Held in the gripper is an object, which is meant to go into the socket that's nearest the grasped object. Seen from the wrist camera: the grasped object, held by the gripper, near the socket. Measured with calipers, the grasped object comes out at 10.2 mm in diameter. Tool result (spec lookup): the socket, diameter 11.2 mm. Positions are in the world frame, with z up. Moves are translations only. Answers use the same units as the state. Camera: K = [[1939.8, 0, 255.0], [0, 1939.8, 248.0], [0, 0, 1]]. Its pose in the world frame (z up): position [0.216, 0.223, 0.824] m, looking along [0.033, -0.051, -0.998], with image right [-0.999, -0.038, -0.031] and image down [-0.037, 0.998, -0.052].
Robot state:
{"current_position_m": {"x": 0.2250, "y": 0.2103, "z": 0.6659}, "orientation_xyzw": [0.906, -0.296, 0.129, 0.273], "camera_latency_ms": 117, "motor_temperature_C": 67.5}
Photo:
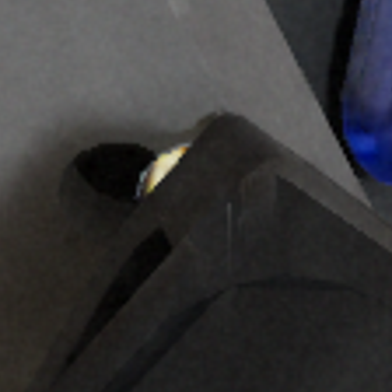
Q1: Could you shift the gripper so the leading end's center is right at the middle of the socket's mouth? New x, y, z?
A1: {"x": 0.2313, "y": 0.2113, "z": 0.6643}
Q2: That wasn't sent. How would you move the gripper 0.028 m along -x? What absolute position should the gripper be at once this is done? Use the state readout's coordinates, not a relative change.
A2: {"x": 0.1970, "y": 0.2103, "z": 0.6659}
